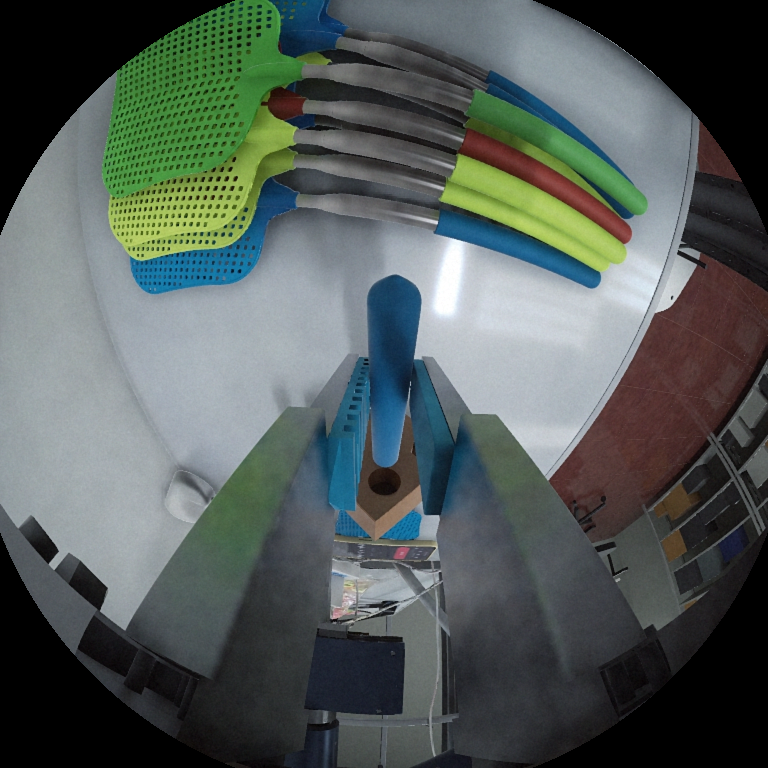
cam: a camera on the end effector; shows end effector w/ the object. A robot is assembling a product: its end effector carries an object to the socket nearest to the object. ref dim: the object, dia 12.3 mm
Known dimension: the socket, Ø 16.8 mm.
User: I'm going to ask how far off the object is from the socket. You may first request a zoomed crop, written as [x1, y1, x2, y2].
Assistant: [320, 370, 480, 530]
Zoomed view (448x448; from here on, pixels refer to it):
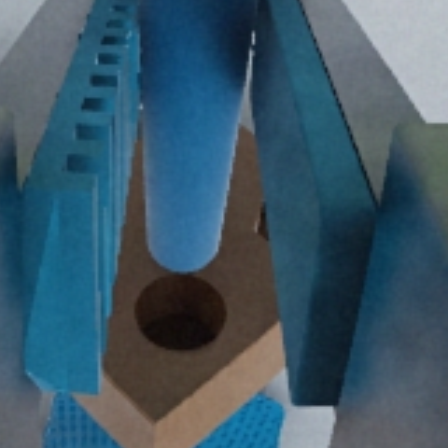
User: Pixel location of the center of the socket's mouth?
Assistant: [180, 311]
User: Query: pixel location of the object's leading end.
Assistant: [183, 239]
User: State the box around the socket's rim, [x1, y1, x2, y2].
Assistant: [134, 274, 226, 350]
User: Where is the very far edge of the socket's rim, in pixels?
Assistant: [183, 274]
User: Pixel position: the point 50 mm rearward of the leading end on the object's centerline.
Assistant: [192, 78]
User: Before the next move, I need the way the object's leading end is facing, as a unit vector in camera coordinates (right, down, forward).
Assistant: [-0.02, 0.59, 0.81]
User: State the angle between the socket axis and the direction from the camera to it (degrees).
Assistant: 32°
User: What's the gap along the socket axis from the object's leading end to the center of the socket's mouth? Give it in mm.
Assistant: 16.8 mm
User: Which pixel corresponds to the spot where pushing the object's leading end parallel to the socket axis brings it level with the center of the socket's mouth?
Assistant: [179, 293]
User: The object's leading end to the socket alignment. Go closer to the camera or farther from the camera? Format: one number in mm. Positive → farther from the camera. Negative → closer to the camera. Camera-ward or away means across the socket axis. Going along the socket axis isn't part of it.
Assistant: -4.1
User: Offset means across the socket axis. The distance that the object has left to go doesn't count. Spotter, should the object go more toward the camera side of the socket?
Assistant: Yes
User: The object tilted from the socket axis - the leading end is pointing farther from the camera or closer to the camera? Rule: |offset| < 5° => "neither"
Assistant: Farther
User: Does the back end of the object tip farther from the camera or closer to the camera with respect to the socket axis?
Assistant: Closer
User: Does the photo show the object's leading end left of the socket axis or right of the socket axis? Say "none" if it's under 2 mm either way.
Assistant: none
